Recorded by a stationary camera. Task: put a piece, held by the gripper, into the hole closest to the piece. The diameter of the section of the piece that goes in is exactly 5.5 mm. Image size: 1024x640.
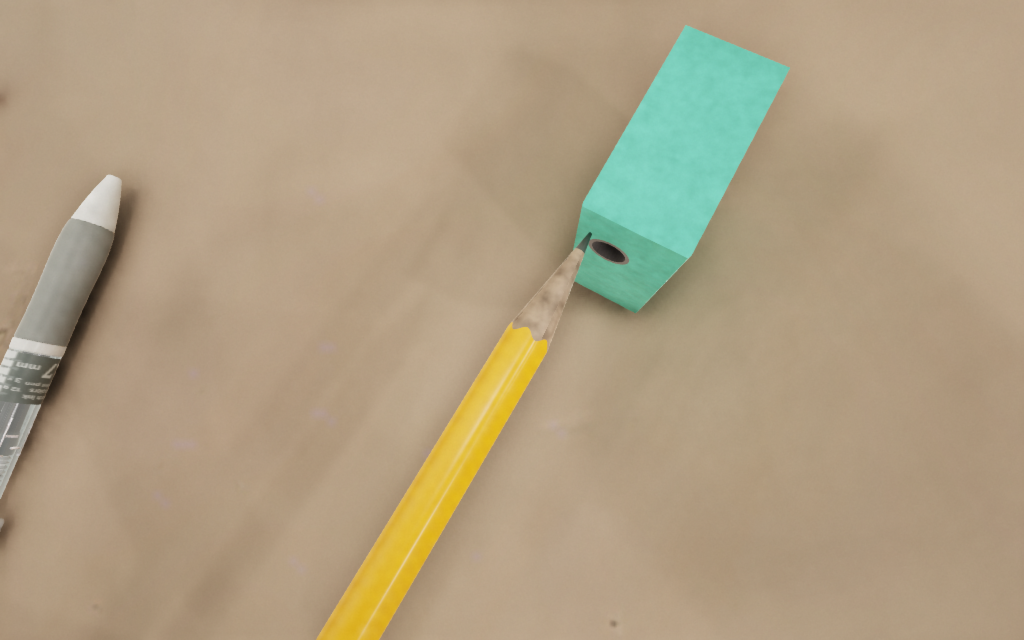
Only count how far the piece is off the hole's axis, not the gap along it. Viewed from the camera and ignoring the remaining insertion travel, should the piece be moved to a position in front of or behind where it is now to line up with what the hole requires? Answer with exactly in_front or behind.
behind
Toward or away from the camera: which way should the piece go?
Away from the camera
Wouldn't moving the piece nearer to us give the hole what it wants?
No
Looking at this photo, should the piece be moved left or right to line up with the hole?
It should be moved right.
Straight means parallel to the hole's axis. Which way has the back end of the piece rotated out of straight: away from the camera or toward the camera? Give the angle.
Toward the camera, 3°
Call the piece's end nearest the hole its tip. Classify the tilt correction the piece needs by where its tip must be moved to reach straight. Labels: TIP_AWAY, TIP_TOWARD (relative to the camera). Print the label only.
TIP_TOWARD
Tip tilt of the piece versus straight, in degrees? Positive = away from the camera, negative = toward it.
+3°
